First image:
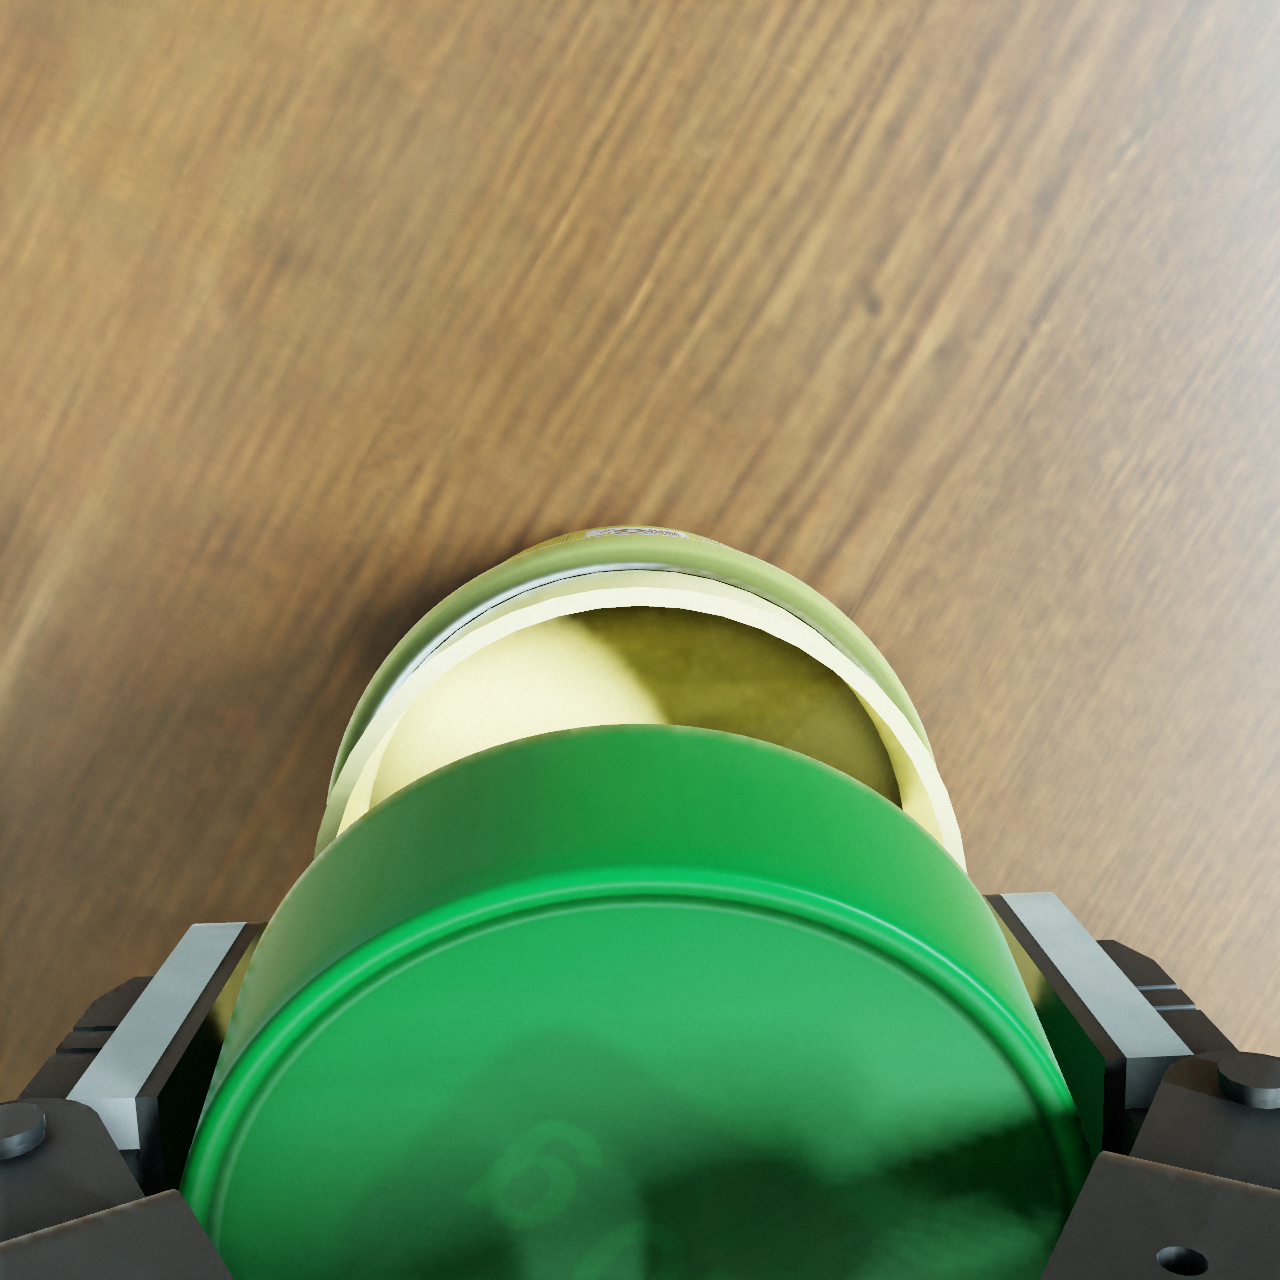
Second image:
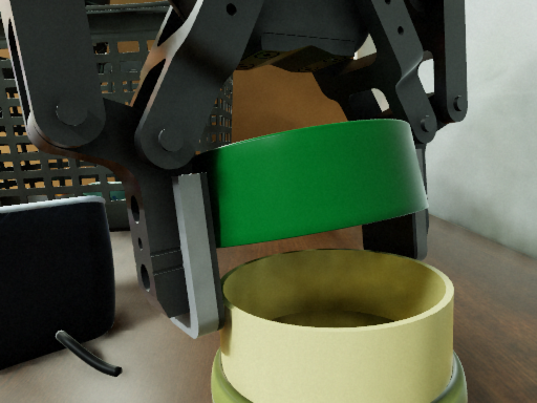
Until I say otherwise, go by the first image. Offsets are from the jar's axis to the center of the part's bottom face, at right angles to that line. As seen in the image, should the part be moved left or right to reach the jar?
Right

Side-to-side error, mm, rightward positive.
-1.3 mm

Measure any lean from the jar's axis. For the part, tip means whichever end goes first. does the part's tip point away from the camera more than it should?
no

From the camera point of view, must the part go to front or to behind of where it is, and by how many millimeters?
To front, 11.7 mm

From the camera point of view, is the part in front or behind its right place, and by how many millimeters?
Behind, 11.7 mm
